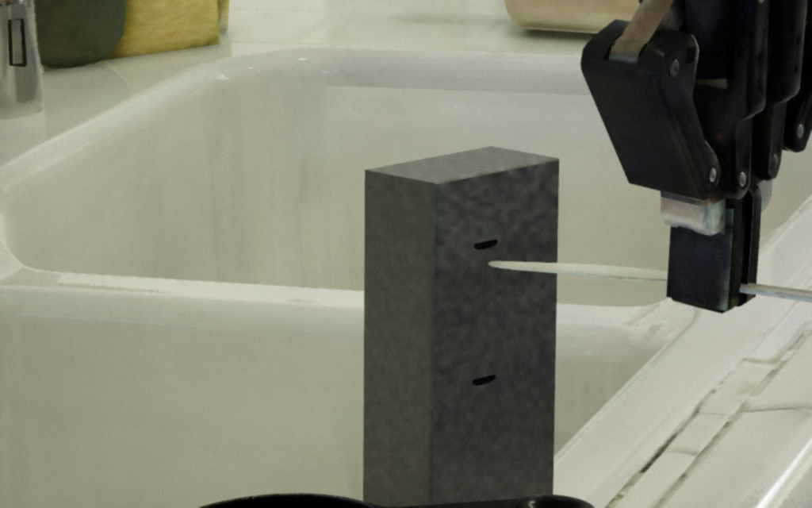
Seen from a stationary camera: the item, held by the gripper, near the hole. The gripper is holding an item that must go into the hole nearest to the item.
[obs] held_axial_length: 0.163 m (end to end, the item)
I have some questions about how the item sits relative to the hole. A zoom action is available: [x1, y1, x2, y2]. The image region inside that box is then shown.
[450, 170, 610, 330]
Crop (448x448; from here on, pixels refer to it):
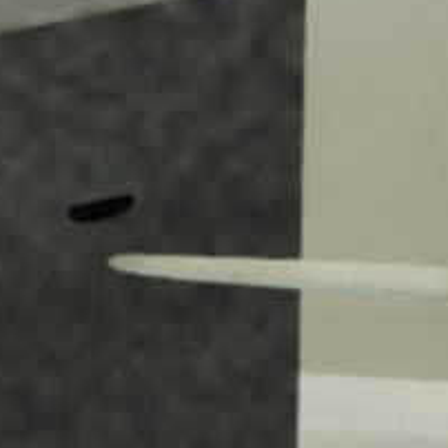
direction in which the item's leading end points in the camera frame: [-0.84, -0.11, 0.53]
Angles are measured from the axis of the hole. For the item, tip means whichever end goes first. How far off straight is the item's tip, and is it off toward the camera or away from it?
10°, toward the camera
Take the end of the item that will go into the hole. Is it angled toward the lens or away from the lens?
Toward the lens
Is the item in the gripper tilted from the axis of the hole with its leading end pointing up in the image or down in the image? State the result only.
down
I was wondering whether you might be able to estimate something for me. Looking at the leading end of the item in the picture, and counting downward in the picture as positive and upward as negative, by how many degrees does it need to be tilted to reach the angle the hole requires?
-4°
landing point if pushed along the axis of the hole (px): [91, 255]
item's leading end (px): [109, 259]
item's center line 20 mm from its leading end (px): [259, 278]
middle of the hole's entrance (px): [101, 210]
